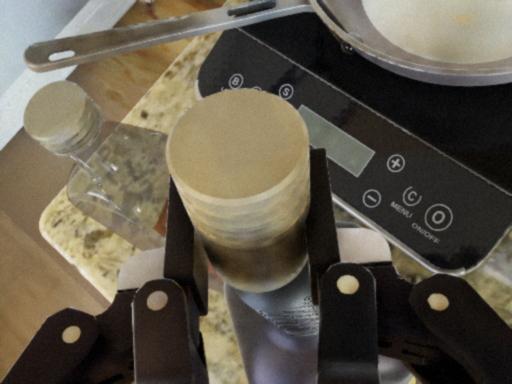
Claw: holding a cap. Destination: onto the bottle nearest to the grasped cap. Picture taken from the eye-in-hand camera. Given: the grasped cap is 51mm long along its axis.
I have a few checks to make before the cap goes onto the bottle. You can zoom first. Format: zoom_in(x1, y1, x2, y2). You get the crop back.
zoom_in(130, 120, 380, 370)
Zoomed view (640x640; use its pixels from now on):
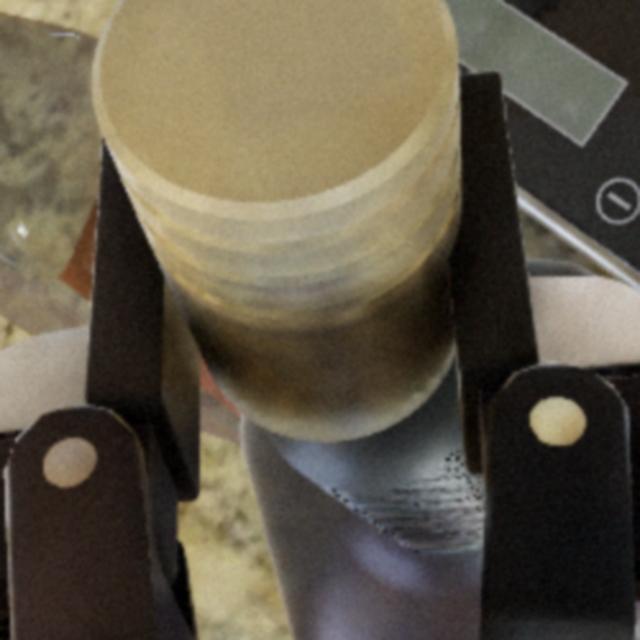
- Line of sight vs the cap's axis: 26°
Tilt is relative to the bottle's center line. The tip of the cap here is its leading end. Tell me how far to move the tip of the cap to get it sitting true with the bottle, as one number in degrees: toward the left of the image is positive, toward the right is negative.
-9°
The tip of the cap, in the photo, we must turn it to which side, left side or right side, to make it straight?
right
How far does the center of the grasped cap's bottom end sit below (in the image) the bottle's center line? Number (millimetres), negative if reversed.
-2.2
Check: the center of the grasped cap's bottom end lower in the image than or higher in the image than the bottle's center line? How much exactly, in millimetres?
2.2 mm higher
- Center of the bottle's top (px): [365, 374]
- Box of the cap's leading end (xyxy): [200, 204, 461, 442]
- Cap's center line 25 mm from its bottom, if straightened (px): [267, 243]
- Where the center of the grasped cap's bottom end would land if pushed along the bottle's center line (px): [363, 357]
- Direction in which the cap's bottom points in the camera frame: [0.10, 0.52, 0.85]
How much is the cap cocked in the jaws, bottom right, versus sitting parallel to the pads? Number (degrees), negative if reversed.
0
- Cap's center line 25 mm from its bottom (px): [305, 208]
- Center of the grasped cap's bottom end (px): [329, 318]
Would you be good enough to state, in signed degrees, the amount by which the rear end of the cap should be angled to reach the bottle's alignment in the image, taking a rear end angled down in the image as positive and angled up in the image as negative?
+8°
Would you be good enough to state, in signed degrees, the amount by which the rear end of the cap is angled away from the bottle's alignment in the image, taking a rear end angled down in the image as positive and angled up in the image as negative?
-8°
